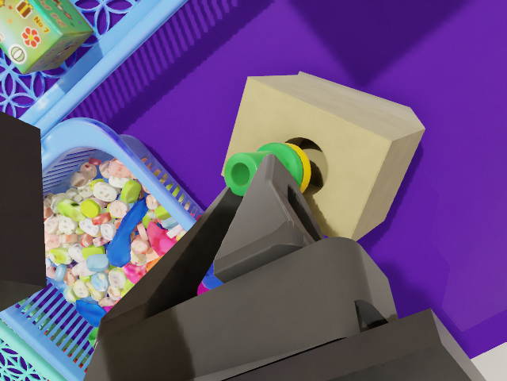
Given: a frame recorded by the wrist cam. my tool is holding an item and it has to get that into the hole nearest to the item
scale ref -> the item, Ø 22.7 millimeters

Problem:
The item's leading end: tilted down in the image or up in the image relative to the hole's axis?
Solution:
Down

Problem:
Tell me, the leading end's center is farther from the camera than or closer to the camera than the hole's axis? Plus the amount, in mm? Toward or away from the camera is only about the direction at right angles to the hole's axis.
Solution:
2.6 mm farther

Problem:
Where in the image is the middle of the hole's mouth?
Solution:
(300,167)

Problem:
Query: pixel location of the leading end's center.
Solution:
(286,171)

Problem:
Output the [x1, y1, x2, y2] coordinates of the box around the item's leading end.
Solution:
[263, 143, 311, 198]

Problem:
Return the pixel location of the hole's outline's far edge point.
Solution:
(276,175)

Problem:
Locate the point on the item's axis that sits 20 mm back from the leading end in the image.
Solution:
(258,173)

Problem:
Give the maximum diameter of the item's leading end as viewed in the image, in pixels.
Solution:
56

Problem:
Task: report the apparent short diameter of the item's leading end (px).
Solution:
47

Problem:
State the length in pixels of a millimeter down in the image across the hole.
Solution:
2.4

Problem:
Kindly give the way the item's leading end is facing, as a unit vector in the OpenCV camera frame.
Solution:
[0.58, -0.07, 0.81]

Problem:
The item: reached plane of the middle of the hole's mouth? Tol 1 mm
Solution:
No

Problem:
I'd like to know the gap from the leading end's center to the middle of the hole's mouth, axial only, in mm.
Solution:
6.9

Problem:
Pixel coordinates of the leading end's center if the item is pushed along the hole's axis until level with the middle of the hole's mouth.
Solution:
(295,168)

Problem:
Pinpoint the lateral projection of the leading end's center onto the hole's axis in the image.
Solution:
(292,170)
